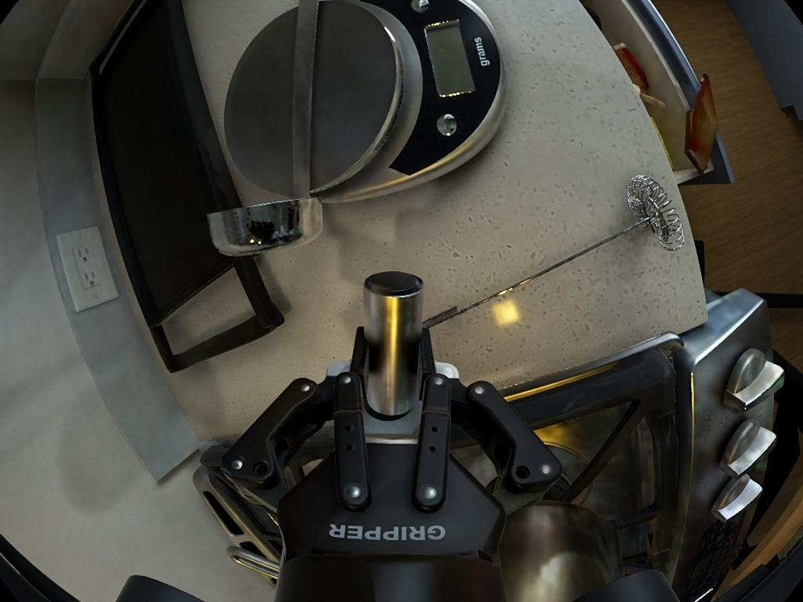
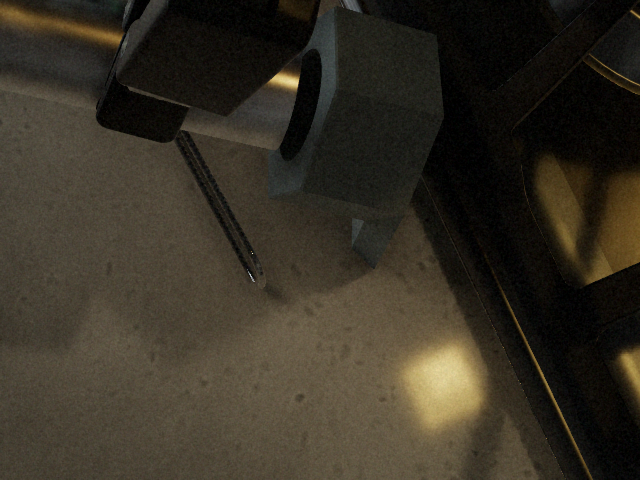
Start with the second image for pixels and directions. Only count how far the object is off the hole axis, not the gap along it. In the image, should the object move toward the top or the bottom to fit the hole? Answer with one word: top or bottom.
bottom
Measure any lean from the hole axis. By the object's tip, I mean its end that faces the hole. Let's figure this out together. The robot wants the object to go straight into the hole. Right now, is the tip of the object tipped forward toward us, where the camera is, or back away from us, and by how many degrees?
Forward toward us, 6 degrees.
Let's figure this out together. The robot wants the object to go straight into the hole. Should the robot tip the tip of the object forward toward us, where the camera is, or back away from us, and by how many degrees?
Back away from us, 6 degrees.
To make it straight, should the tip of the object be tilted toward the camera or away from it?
The tip should be tilted 6° away from the camera.
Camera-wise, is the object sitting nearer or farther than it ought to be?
farther
